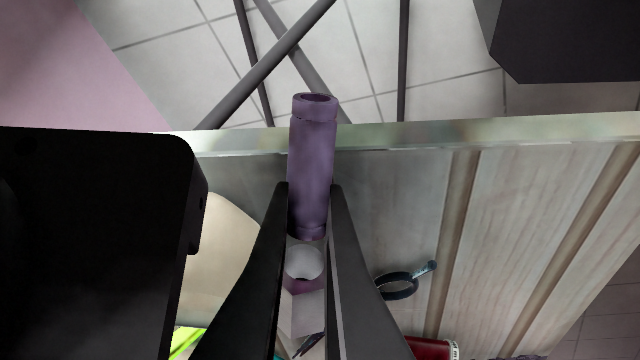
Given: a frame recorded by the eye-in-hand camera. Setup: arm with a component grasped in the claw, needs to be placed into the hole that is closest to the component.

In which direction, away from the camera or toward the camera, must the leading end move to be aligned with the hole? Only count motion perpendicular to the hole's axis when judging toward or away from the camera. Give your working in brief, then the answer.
Leading end at (306, 230), hole at (303, 261)
Gap along the axis ≈ 17.4 mm
Pushed straight in, it lands at (304, 257)
Its miss has a component of 3.9 px away from the camera
Scale that way ≈ 2.52 px/mm
Offset = 3.9 / 2.52 = 1.5 mm
So: toward
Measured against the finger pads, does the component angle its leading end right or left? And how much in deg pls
0°
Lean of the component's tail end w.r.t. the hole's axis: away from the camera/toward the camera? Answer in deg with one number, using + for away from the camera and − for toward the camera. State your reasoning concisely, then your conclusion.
If it were straight, the component would be seen about 33° from end-on
It's seen about 58° from end-on
Its tail end leans 58 - 33 = 25° away from the camera, so its leading end points toward the camera
So: +25
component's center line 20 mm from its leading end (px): (310, 174)
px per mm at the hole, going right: 2.9
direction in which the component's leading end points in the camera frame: [-0.07, 0.90, 0.43]
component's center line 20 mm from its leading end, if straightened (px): (308, 193)
